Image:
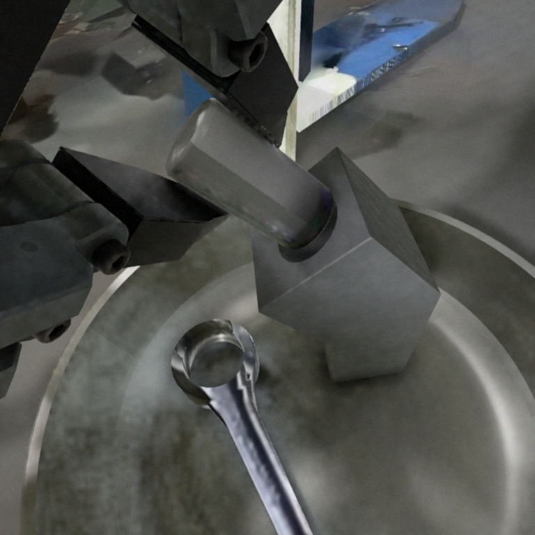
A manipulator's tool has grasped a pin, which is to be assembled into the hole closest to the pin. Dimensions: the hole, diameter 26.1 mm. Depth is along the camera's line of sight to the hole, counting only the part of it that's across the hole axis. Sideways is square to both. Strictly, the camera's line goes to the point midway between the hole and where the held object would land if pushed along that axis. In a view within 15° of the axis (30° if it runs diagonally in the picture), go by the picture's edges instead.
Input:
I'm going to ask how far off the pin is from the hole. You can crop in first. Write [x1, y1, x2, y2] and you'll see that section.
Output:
[120, 110, 370, 360]
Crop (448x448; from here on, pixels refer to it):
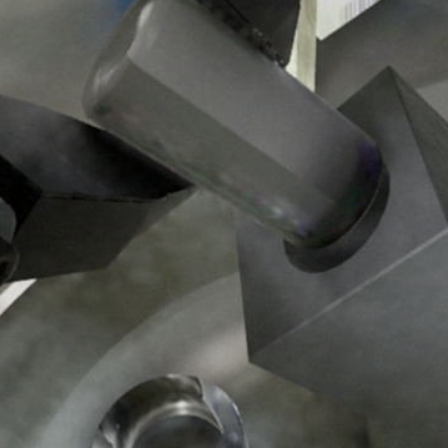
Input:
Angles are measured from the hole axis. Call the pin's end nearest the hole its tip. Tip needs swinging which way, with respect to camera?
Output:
Away from the camera.
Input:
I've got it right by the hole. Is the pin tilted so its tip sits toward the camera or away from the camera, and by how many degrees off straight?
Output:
Tip toward the camera, 4°
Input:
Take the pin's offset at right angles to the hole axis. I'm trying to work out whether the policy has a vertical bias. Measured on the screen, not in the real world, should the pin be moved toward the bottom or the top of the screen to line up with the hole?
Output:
Bottom
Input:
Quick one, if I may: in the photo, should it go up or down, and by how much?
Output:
Down, 2.6 mm
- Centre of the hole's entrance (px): (333, 210)
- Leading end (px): (336, 195)
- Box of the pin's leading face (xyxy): [291, 138, 386, 253]
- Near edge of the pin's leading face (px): (367, 217)
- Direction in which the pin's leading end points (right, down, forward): [0.74, 0.41, 0.53]
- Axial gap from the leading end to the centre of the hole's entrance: 0.0025 m
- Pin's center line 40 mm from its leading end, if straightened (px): (166, 69)
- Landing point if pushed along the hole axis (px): (344, 201)
